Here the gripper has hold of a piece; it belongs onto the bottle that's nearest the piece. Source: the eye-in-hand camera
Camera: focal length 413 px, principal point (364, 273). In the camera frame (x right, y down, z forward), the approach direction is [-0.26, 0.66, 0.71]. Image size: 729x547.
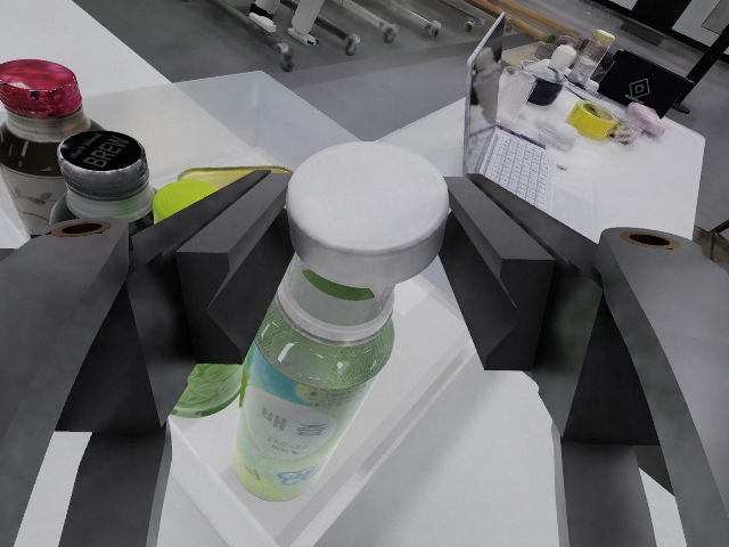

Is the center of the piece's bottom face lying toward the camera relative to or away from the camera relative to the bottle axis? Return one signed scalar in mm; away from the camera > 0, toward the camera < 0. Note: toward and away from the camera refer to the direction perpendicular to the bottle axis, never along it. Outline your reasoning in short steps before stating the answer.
Leading end at (366, 225), bottle at (346, 261)
Gap along the axis ≈ 23.2 mm
Pushed straight on, it lands at (346, 281)
Its miss has a component of 19.3 px toward the camera
Scale that way ≈ 2.29 px/mm
Offset = 19.3 / 2.29 = 8.4 mm
=> -8.4

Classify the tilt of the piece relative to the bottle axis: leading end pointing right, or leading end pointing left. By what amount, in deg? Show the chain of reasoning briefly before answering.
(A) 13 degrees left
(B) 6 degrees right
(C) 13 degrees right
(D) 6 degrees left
Leading end at (366, 225)
10 mm back along its center line: (367, 197)
If it were straight, that would be at (377, 196)
The difference has a component of 8.9 px left
At about 4.05 px/mm, that's 8.9 / 4.05 = 2.2 mm
Its rear end leans asin(2.2 / 10) = 13° that way, so its leading end points right
=> C

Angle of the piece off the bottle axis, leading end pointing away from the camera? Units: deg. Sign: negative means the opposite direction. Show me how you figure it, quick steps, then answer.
Leading end at (366, 225)
10 mm back along its center line: (367, 197)
If it were straight, that would be at (377, 196)
The difference has a component of 3.7 px toward the camera
At about 2.35 px/mm, that's 3.7 / 2.35 = 1.6 mm
Its rear end leans asin(1.6 / 10) = 9° that way, so its leading end points away from the camera
=> 9
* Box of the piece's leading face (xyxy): [290, 175, 443, 288]
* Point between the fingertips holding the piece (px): (367, 207)
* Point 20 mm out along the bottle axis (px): (363, 214)
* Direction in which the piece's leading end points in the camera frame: [-0.01, 0.60, 0.80]
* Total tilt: 16 degrees
